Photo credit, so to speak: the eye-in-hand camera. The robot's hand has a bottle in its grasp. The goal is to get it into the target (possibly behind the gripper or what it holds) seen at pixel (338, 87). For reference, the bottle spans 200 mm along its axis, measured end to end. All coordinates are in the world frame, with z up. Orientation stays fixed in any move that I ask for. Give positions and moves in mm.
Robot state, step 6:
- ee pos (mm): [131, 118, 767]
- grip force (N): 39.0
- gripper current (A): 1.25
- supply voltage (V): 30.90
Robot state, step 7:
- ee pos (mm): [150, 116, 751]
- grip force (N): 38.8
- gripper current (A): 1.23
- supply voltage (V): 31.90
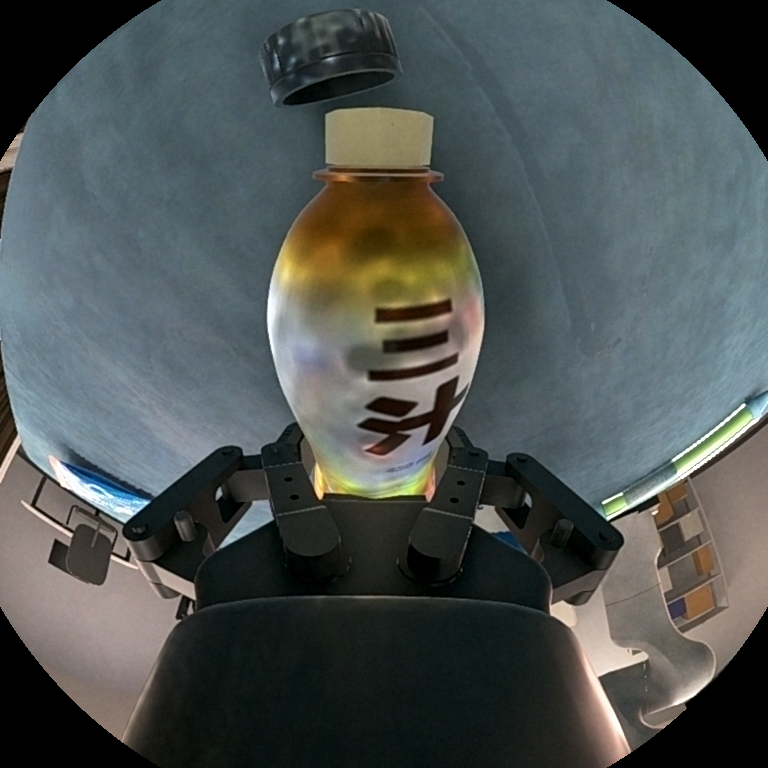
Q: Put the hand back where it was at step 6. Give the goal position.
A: [131, 118, 767]
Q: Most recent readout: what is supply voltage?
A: 31.90 V
